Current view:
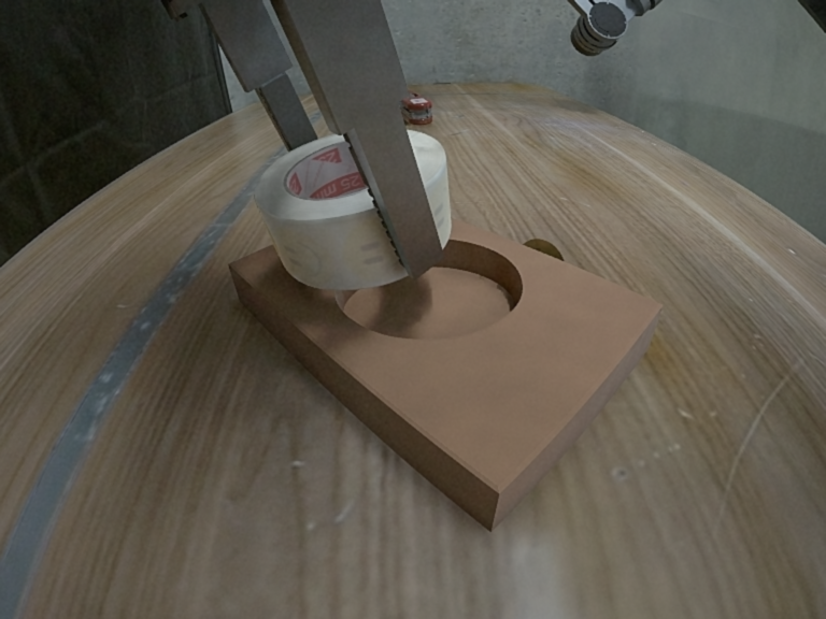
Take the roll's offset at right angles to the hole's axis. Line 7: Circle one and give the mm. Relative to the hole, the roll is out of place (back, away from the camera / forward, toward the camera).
Back, away from the camera, 12.1 mm

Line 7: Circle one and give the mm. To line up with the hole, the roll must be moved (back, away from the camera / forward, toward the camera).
Forward, toward the camera, 12.1 mm

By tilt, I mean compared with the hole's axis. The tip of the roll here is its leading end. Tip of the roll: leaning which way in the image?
Right

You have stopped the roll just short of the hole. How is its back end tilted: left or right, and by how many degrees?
Left, 6°

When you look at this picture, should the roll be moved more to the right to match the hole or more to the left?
right

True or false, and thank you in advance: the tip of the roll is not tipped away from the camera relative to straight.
False

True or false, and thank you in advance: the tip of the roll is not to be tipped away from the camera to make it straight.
True

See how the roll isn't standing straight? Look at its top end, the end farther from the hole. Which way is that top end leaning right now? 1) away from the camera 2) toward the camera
2
